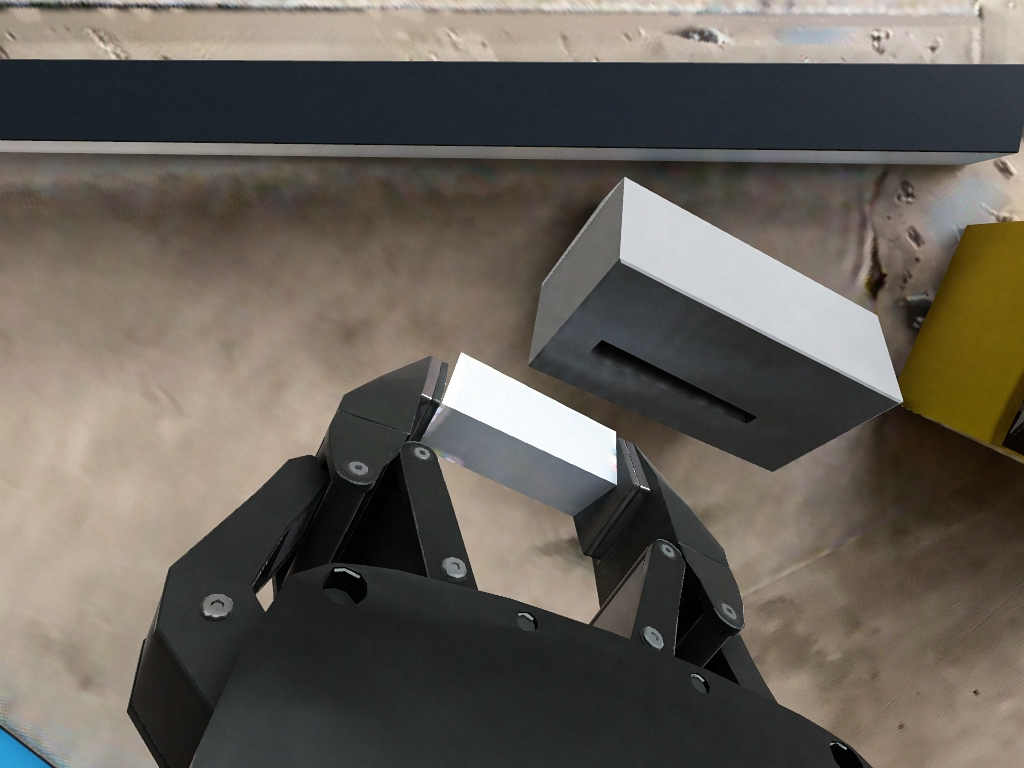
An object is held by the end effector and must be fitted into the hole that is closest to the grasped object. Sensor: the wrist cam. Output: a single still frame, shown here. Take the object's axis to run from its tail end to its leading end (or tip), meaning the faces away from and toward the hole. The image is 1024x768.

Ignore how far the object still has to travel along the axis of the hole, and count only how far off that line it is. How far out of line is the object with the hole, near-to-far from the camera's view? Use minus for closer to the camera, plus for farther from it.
-6.9 mm
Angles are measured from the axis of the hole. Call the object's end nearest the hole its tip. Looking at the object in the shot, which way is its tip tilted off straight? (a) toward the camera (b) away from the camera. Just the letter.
b
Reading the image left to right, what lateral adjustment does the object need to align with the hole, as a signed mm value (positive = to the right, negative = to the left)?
+36.4 mm
